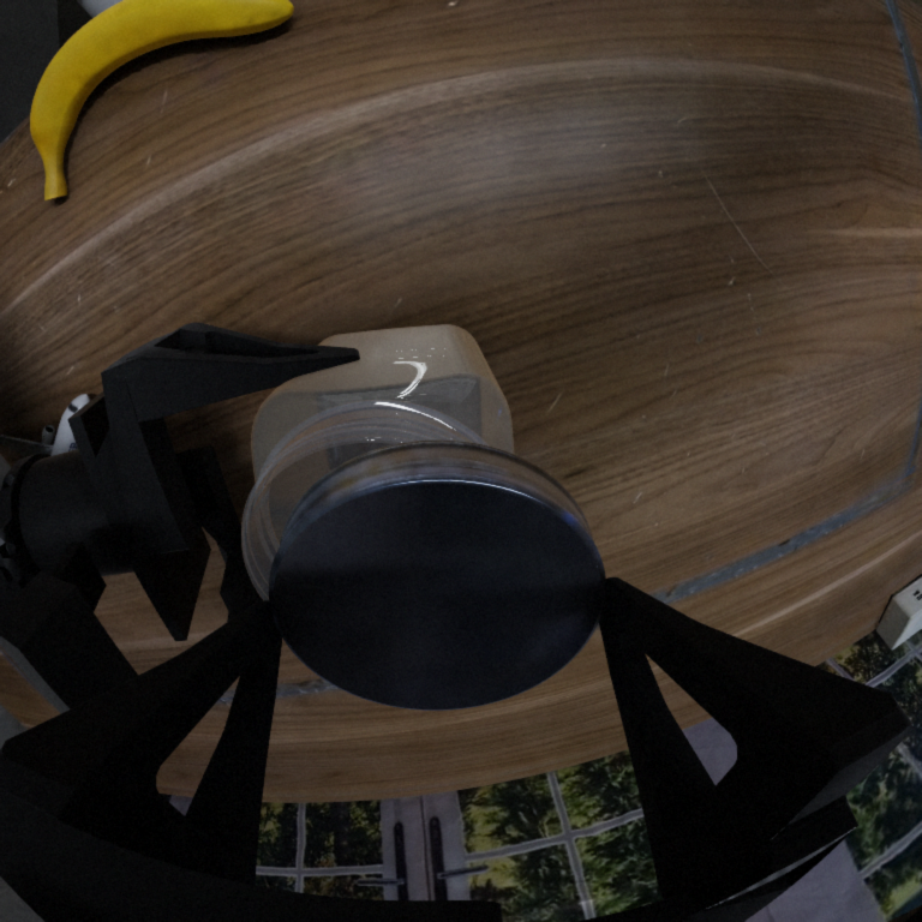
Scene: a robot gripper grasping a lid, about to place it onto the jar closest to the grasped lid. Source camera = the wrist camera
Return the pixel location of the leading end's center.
[437, 583]

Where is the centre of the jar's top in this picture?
[379, 570]

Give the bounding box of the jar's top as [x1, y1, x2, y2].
[241, 438, 523, 659]

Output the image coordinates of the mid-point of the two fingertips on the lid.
[437, 613]

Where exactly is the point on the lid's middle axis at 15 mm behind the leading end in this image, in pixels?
[438, 625]

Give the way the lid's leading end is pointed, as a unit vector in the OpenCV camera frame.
[-0.06, -0.47, 0.88]

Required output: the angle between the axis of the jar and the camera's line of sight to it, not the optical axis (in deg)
41 degrees

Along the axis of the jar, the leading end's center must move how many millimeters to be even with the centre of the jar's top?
2.7 mm

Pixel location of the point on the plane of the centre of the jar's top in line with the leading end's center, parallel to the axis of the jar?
[436, 577]

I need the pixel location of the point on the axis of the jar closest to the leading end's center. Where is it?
[378, 576]

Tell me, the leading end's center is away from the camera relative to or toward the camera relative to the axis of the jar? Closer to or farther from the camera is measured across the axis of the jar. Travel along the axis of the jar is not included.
away

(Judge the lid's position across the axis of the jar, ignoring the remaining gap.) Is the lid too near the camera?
No

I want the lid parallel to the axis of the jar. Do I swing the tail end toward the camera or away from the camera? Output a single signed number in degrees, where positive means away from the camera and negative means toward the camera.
-1
